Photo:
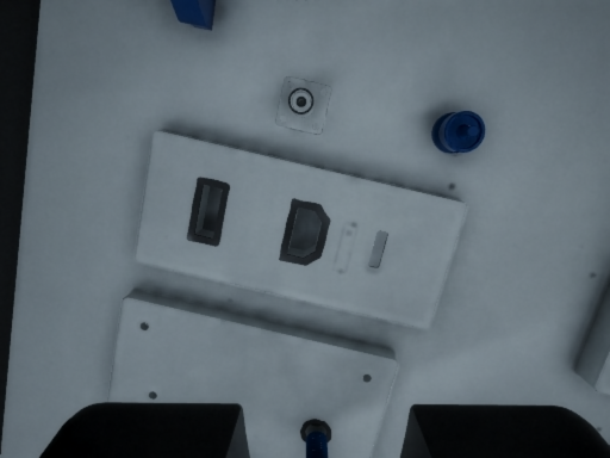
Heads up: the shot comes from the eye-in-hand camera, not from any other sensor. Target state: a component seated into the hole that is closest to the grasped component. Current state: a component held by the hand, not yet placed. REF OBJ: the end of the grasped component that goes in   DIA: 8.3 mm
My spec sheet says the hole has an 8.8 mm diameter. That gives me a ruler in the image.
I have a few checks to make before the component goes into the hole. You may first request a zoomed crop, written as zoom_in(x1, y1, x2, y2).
zoom_in(250, 338, 370, 458)
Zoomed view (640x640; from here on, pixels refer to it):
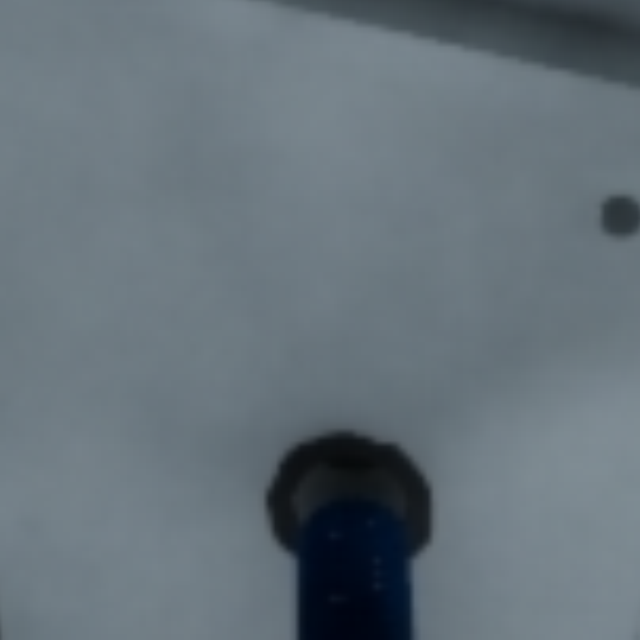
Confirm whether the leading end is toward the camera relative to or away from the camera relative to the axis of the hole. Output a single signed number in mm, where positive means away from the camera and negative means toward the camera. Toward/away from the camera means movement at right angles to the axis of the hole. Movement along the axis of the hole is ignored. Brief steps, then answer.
Leading end at (352, 541), hole at (350, 507)
Gap along the axis ≈ 6.3 mm
Pushed straight in, it lands at (353, 484)
Its miss has a component of 22.6 px toward the camera
Scale that way ≈ 11.49 px/mm
Offset = 22.6 / 11.49 = 2.0 mm
Final answer: -2.0
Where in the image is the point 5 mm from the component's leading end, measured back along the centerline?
(353, 589)
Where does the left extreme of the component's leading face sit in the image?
(296, 540)
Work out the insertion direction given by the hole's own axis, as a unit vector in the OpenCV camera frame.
[0.04, -0.19, 0.98]
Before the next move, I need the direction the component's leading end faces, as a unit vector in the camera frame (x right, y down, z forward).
[0.02, -0.18, 0.98]
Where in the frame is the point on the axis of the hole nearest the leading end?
(348, 564)
